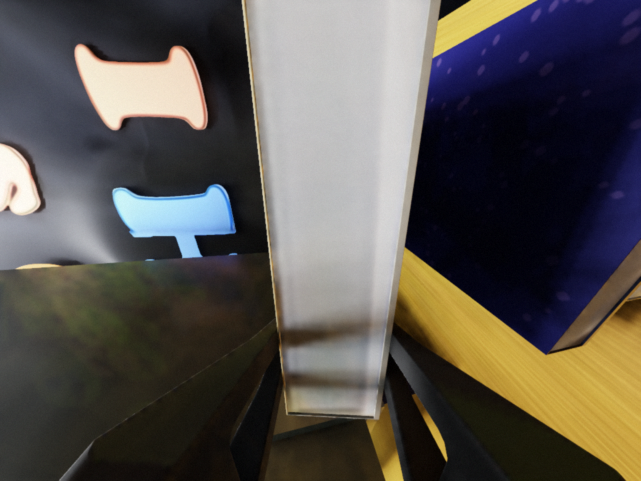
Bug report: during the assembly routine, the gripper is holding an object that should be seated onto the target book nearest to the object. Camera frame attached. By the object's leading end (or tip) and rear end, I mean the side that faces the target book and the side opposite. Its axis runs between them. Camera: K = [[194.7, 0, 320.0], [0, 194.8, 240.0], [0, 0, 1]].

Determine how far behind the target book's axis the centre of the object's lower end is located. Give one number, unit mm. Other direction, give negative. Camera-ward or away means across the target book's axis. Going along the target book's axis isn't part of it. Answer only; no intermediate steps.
0.5
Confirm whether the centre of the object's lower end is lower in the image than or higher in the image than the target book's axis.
lower
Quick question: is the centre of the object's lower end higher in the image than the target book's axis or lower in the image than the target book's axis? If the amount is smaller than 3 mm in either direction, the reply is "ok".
lower
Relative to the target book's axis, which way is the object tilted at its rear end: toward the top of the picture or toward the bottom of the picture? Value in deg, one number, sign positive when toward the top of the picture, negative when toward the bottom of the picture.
0
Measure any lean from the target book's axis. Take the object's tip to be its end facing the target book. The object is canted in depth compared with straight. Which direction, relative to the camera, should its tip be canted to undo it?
Away from the camera
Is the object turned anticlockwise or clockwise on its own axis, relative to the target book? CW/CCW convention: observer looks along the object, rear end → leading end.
anticlockwise
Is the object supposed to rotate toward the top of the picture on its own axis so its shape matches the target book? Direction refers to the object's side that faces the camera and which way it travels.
no
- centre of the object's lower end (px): (355, 200)
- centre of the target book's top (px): (422, 166)
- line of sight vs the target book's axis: 51°
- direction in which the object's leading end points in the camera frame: [1.00, 0.01, -0.05]
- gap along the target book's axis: 69.7 mm
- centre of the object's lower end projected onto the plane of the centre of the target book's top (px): (417, 199)
